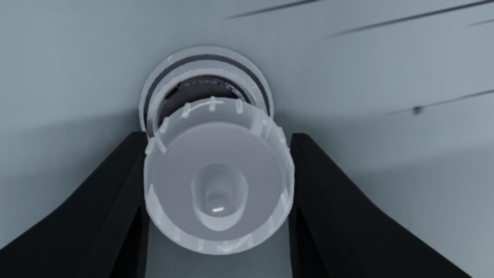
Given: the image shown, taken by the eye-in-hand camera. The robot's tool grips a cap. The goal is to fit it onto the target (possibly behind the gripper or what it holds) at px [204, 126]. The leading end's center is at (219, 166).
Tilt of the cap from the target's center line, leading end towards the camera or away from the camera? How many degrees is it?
away, 9 deg
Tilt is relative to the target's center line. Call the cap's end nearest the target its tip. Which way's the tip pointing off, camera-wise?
Away from the camera.
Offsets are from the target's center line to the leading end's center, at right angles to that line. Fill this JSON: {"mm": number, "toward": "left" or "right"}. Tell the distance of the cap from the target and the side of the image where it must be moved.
{"mm": 2.2, "toward": "left"}
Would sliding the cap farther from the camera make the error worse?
Yes
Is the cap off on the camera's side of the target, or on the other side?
the other side
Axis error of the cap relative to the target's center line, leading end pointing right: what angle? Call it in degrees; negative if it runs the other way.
3
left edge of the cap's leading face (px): (145, 172)
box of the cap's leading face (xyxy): [146, 94, 291, 232]
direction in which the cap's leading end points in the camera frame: [-0.05, -0.30, 0.95]
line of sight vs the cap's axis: 21 deg
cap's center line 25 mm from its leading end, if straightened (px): (227, 238)
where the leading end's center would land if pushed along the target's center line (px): (218, 158)
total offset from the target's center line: 8.2 mm
